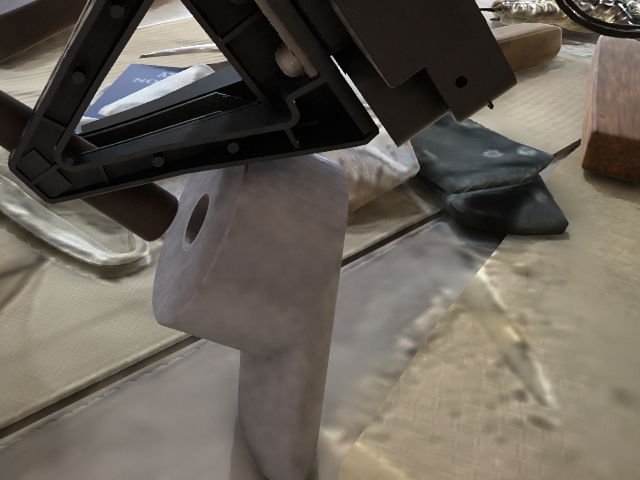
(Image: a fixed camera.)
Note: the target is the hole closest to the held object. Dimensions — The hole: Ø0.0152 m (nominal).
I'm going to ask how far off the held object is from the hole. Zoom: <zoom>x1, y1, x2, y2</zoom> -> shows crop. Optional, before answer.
<zoom>70, 160, 220, 310</zoom>
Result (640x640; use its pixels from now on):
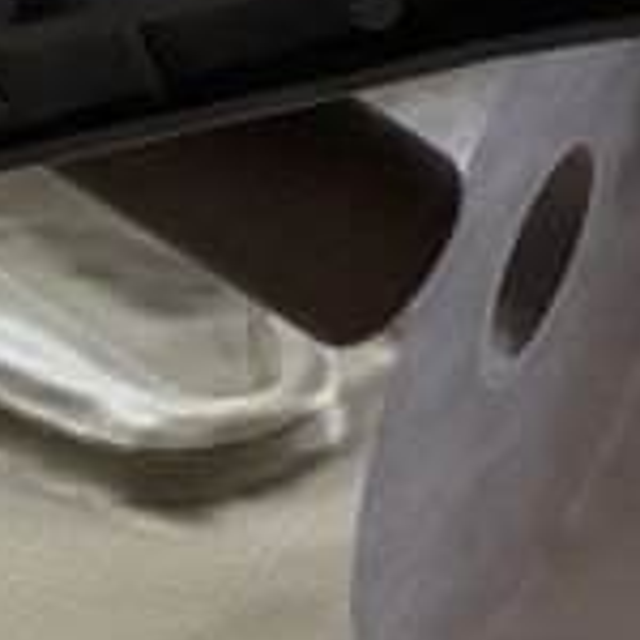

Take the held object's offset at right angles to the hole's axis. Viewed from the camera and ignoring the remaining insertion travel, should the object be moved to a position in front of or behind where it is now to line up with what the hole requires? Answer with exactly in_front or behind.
behind

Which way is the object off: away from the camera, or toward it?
toward

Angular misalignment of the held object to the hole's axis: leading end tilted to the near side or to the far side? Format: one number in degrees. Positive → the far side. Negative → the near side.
6

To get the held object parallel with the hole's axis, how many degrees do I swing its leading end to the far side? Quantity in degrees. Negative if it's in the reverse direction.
-6

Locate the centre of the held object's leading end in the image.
(407, 262)

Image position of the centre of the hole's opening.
(540, 255)

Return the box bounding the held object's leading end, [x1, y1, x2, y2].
[338, 168, 476, 358]

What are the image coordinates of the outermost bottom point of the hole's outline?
(496, 366)

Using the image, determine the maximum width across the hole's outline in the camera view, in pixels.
235 px

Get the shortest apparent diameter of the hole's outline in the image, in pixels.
60 px

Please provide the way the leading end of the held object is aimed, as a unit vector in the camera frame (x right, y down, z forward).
[0.72, 0.51, 0.48]

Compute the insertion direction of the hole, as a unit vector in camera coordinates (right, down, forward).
[0.85, 0.35, 0.41]

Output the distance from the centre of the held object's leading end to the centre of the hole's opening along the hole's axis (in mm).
8.3 mm

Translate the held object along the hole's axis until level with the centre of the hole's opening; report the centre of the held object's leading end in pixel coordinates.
(528, 309)

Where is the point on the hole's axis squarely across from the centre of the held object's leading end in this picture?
(420, 208)
